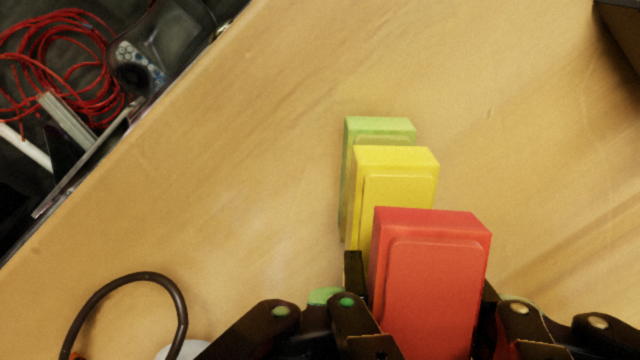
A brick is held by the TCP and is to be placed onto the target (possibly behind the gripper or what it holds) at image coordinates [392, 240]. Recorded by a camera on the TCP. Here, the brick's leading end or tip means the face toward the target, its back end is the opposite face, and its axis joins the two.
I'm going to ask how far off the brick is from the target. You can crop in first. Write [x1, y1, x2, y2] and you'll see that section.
[200, 50, 510, 360]
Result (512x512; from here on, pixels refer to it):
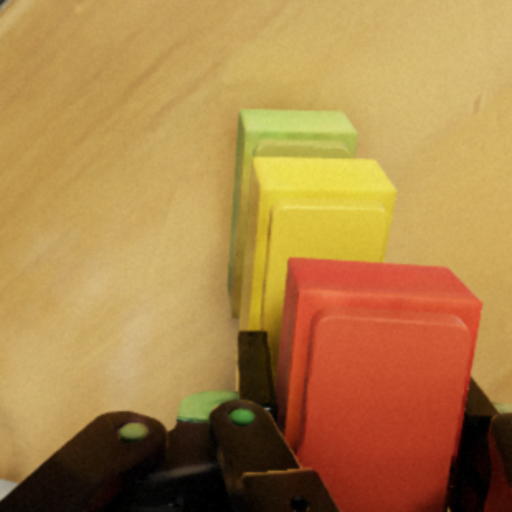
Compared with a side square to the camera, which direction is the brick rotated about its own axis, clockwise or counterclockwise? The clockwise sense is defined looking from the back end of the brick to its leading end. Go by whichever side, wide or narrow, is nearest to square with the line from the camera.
clockwise
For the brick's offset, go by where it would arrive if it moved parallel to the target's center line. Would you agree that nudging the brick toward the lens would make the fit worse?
No
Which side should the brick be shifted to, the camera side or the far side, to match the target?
The camera side, 3.1 mm.
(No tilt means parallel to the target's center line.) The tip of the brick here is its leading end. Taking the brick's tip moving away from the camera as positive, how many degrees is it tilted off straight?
13°
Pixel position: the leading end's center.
[350, 404]
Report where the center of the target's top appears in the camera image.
[317, 314]
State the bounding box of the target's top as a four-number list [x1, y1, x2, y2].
[253, 205, 391, 407]
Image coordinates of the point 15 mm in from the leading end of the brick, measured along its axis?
[364, 445]
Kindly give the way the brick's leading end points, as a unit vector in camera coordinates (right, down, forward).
[0.03, -0.25, 0.97]
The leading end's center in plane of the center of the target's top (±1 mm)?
no
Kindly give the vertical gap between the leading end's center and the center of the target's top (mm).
29.0 mm
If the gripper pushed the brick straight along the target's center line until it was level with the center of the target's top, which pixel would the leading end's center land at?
[323, 323]
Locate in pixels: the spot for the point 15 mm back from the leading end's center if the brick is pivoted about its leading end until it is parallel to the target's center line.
[368, 459]
